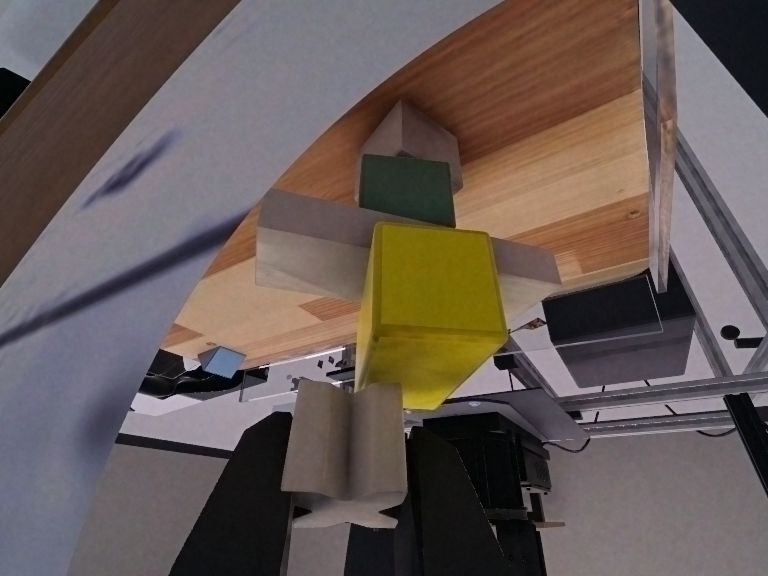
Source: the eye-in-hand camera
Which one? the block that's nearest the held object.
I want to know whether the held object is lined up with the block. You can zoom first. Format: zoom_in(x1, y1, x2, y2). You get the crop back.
zoom_in(130, 126, 580, 576)
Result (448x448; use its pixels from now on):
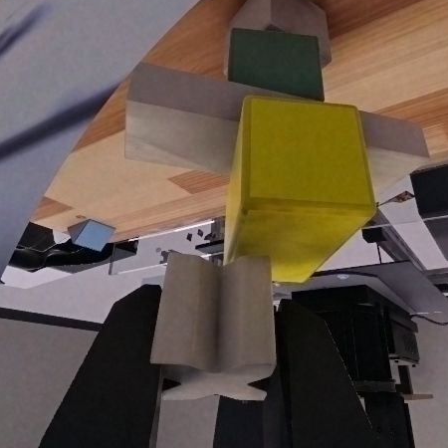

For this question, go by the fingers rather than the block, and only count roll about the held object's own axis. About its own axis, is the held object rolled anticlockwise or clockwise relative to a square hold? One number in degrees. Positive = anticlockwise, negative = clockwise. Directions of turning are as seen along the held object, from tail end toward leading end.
5

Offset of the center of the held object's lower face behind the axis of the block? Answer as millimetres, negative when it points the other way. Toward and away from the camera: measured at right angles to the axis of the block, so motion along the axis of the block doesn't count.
1

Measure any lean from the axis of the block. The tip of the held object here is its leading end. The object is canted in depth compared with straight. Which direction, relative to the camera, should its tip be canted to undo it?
Toward the camera

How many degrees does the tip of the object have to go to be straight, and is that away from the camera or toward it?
15°, toward the camera

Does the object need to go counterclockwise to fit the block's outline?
No

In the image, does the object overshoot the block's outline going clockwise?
No.
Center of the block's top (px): (282, 255)
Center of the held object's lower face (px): (220, 279)
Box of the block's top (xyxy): [222, 205, 380, 283]
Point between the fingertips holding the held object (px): (219, 318)
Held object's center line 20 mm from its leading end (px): (215, 362)
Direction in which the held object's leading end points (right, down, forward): [-0.01, -0.69, 0.73]
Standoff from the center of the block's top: 6 mm
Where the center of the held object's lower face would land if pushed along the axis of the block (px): (221, 255)
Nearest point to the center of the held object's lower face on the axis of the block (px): (283, 279)
